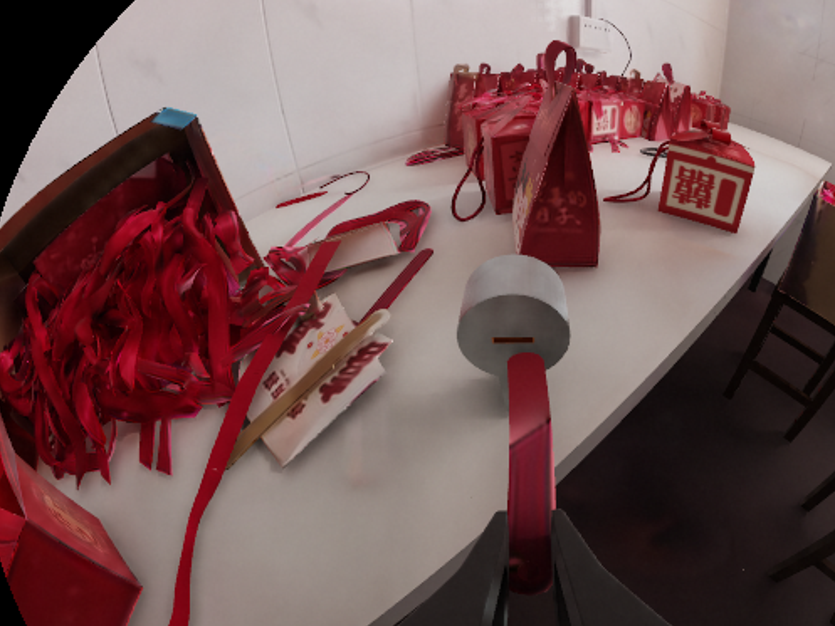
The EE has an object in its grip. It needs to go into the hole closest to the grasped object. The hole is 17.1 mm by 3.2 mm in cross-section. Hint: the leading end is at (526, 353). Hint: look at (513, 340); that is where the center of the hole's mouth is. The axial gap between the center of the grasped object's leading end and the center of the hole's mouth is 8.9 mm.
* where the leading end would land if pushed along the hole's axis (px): (526, 339)
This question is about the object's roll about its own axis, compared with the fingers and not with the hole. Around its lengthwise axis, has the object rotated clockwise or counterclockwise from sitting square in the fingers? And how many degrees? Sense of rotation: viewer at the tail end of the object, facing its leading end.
clockwise, 1 deg
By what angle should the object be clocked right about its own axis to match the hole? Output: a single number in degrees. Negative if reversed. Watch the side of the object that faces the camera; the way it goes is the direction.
0
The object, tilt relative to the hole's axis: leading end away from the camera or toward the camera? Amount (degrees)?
toward, 1 deg
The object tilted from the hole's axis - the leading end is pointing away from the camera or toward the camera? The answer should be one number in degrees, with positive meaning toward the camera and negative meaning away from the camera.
1
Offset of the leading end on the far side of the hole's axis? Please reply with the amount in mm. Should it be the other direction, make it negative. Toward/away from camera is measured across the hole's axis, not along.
-0.5
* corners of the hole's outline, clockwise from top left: (493, 337), (532, 337), (532, 342), (494, 343)
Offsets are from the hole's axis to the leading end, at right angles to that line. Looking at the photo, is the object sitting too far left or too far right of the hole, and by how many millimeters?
Too far right, 5.6 mm
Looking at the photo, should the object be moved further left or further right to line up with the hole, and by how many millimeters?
Further left, 5.6 mm
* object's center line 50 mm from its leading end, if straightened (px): (526, 457)
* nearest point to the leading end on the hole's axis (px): (512, 354)
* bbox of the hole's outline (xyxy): [493, 337, 532, 343]
